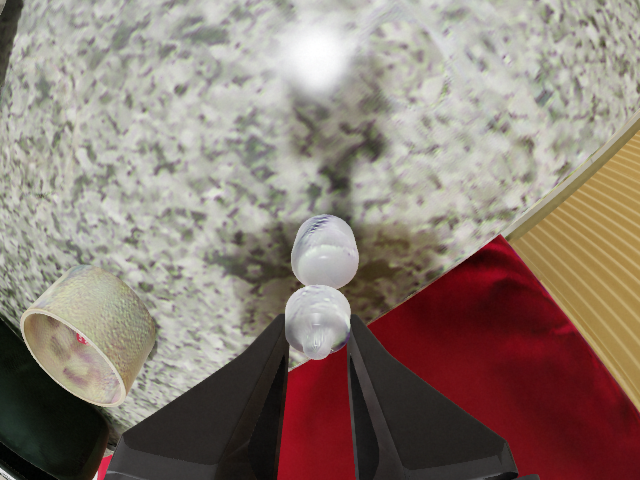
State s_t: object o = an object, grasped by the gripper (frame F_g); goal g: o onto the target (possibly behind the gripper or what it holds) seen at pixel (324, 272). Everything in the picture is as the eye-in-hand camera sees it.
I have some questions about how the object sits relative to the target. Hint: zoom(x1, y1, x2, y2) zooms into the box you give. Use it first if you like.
zoom(240, 230, 410, 400)
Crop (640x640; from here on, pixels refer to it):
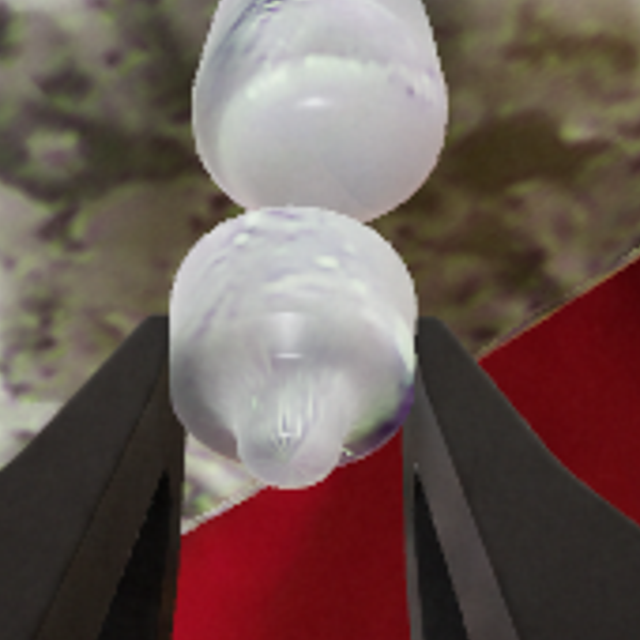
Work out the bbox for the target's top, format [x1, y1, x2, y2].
[240, 91, 396, 223]
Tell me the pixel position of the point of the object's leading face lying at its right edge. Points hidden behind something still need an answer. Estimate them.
(414, 300)
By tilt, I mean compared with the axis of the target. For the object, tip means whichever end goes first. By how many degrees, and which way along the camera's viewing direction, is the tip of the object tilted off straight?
2° toward the camera
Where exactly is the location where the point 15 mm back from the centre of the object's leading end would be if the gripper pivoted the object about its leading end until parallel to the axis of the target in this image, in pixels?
(289, 406)
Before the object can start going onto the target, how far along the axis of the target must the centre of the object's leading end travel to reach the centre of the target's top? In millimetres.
21.9 mm
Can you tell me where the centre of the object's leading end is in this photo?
(293, 298)
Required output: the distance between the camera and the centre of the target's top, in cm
13.5 cm
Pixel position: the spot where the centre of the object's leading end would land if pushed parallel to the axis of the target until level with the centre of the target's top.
(299, 173)
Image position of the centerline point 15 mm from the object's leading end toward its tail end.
(290, 411)
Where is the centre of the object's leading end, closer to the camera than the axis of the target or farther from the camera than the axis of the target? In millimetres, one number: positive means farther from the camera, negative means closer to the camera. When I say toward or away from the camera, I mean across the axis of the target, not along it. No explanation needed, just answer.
1.9
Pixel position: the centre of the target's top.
(318, 159)
